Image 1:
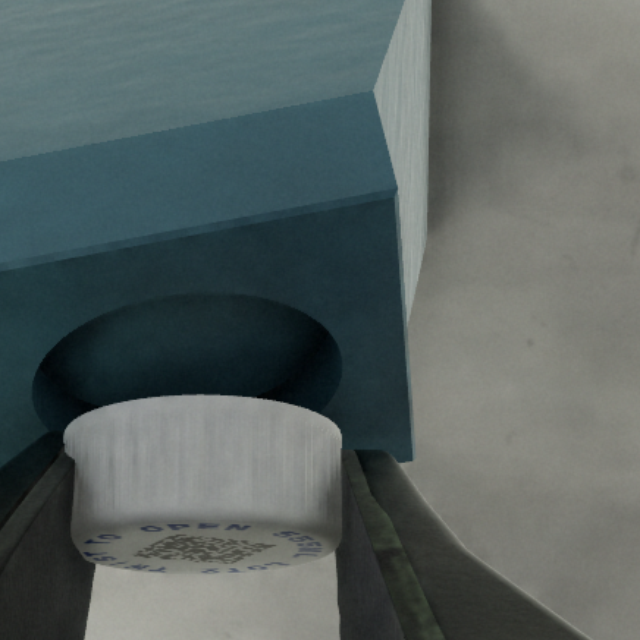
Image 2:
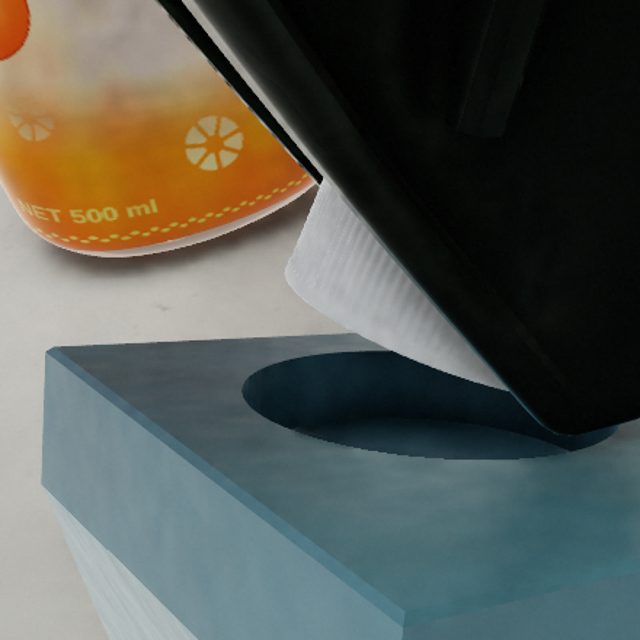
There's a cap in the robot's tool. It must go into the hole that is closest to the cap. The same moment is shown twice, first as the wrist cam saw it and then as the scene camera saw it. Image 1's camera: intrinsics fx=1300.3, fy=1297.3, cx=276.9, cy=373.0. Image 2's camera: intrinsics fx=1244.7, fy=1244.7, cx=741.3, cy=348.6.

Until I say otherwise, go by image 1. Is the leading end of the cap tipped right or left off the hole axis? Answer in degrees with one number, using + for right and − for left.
7
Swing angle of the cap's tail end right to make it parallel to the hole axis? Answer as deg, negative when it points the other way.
7
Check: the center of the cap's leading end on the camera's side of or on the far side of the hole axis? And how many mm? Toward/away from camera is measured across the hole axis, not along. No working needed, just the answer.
far side, 0.3 mm
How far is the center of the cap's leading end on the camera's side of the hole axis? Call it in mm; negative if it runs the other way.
-0.3
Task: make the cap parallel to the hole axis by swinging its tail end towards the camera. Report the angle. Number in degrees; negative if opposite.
14
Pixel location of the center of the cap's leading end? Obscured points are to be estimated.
[203, 438]
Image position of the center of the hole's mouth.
[189, 387]
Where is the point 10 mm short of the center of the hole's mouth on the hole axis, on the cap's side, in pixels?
[198, 464]
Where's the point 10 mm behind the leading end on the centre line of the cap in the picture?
[202, 527]
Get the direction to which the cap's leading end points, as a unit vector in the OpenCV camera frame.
[-0.01, -0.94, 0.34]
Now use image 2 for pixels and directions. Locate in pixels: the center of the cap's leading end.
[444, 329]
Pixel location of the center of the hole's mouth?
[438, 398]
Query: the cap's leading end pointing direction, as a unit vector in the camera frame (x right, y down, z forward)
[-0.41, 0.90, 0.14]
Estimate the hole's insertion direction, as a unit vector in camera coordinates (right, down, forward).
[-0.15, 0.97, 0.21]
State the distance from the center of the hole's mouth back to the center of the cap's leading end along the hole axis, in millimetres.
6.6 mm
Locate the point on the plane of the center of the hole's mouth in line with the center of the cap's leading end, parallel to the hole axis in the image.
[437, 396]
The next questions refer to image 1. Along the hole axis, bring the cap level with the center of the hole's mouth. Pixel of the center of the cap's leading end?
[197, 388]
